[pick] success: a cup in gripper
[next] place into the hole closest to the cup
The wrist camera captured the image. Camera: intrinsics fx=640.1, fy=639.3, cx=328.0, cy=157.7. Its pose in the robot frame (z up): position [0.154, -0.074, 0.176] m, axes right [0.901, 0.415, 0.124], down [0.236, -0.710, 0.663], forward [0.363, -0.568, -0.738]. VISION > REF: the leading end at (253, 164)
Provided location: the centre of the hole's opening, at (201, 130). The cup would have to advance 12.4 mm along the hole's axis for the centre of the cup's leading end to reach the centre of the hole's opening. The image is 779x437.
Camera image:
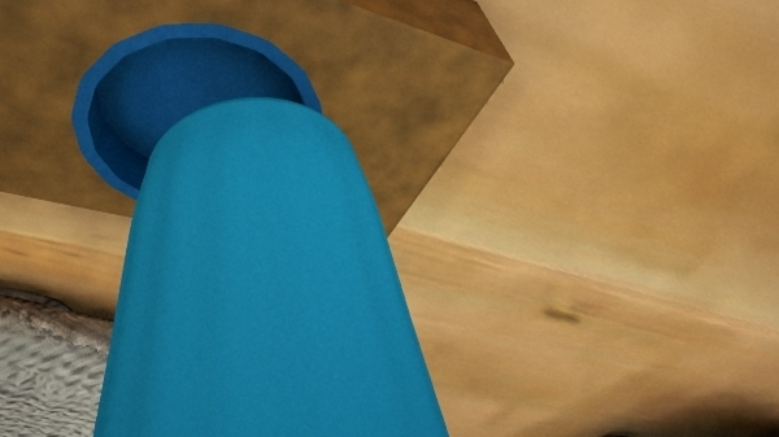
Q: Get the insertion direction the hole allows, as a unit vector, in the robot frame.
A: [0.00, 0.00, -1.00]
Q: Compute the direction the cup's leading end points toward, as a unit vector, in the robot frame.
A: [-0.05, 0.09, -1.00]
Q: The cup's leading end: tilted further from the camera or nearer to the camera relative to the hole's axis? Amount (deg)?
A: nearer, 6°
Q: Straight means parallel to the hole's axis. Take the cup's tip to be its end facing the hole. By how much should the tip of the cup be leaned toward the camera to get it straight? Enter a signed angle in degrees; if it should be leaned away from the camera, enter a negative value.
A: -6°
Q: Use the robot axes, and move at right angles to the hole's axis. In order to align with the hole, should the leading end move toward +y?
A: no
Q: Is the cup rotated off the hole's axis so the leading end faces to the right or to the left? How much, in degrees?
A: left, 1°
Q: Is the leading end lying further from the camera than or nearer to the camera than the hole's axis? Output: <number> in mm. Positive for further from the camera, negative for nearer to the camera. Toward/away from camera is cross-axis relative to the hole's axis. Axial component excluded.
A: 2
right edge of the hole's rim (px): (308, 130)
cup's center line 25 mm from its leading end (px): (258, 241)
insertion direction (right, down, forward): [-0.12, -0.66, 0.74]
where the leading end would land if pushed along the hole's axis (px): (251, 134)
